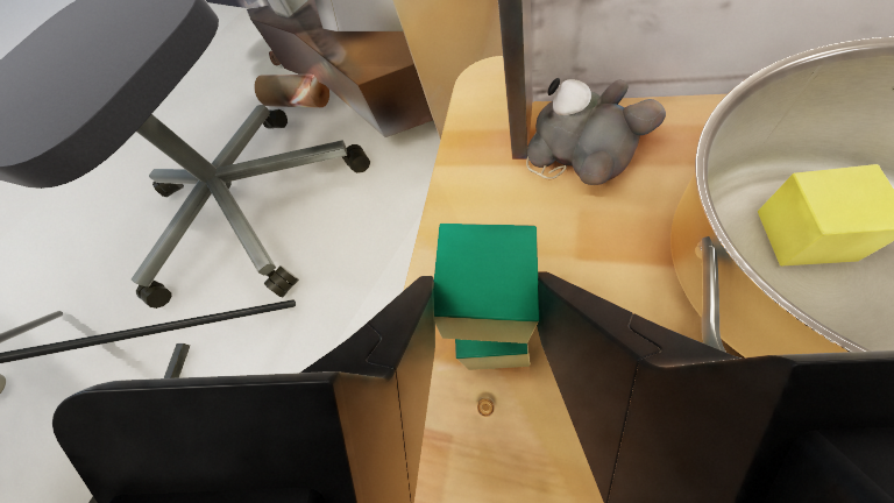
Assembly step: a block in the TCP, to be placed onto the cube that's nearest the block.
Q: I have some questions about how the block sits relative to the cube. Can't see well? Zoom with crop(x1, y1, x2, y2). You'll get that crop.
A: crop(360, 240, 530, 410)
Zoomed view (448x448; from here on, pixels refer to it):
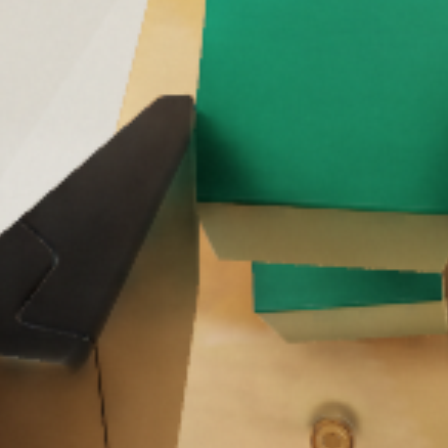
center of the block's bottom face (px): (331, 158)
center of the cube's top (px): (339, 212)
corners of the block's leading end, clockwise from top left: (232, 55), (440, 62), (444, 274), (215, 260)
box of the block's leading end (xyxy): [215, 55, 444, 274]
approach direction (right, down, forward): [0.23, 0.44, 0.87]
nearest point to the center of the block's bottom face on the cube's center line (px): (314, 158)
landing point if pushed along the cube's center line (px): (354, 213)
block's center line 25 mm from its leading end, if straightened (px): (301, 84)

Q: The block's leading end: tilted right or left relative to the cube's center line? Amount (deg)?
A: left, 7°

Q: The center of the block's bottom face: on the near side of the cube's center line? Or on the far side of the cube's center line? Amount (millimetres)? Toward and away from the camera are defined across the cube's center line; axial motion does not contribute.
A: near side, 1 mm

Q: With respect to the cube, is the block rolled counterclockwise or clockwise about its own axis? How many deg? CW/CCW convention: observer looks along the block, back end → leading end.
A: clockwise, 6°

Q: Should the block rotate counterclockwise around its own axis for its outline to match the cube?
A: yes

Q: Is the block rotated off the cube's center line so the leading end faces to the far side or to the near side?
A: far side

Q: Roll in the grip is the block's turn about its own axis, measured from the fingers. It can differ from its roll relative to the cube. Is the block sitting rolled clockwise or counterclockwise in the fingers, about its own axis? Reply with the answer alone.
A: clockwise

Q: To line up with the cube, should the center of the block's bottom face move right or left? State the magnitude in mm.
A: left, 2 mm

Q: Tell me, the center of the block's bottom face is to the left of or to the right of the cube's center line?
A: right
